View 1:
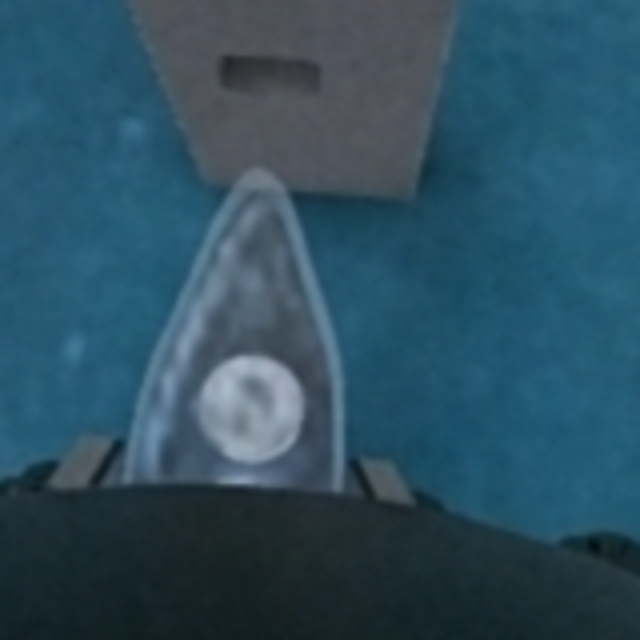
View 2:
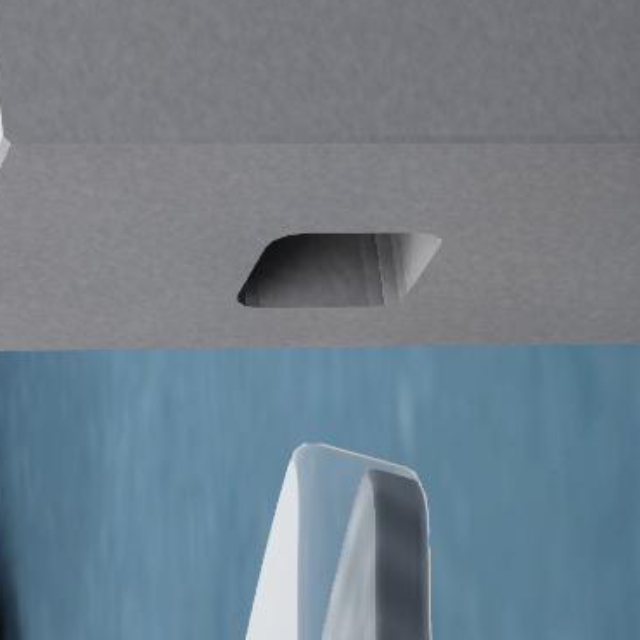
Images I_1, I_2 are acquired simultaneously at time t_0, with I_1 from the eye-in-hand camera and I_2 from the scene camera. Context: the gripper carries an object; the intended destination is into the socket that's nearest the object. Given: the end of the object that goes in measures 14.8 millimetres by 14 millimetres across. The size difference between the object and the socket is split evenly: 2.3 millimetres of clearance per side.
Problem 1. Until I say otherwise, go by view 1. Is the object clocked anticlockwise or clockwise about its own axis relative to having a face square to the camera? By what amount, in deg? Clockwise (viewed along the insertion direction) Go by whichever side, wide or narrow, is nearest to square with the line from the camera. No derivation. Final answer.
1 degree clockwise

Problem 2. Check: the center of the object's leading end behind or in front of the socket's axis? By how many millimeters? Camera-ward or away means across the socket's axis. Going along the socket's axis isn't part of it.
0.3 mm in front

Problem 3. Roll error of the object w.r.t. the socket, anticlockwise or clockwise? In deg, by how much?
6 degrees clockwise

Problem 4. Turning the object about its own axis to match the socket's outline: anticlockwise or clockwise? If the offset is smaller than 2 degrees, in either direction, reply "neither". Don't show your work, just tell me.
Anticlockwise

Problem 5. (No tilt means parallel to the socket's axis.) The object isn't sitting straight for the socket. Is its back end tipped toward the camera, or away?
Toward

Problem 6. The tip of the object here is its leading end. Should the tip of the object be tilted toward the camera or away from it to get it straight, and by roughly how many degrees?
Toward the camera, 15°
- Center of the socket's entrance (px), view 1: [268, 76]
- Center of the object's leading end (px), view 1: [258, 181]
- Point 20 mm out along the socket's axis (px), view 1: [258, 179]
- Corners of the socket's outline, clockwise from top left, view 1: [210, 54], [319, 60], [321, 97], [221, 91]
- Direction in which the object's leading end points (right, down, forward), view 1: [0.09, -0.88, 0.47]
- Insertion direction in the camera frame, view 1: [0.10, -0.97, 0.22]
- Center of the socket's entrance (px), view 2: [337, 270]
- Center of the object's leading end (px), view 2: [358, 453]
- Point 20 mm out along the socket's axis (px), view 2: [360, 449]
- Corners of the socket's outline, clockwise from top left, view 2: [273, 233], [448, 232], [398, 306], [229, 308]
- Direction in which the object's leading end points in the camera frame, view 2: [0.16, -0.87, 0.46]
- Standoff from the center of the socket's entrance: 20.4 mm
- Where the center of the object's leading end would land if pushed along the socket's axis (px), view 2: [334, 271]
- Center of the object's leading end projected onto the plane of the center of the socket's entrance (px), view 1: [268, 75]
